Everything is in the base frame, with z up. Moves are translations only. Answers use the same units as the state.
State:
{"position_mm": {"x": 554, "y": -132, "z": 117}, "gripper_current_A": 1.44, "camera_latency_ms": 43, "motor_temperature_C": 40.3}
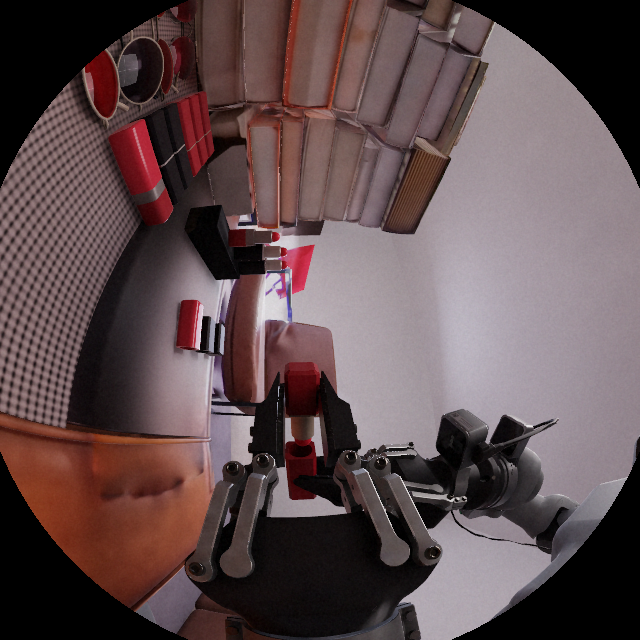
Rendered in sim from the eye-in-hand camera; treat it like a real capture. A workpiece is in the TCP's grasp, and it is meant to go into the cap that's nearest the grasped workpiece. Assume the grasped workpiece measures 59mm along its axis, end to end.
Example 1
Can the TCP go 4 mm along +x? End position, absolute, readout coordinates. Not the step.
{"x": 558, "y": -132, "z": 117}
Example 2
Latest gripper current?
1.44 A
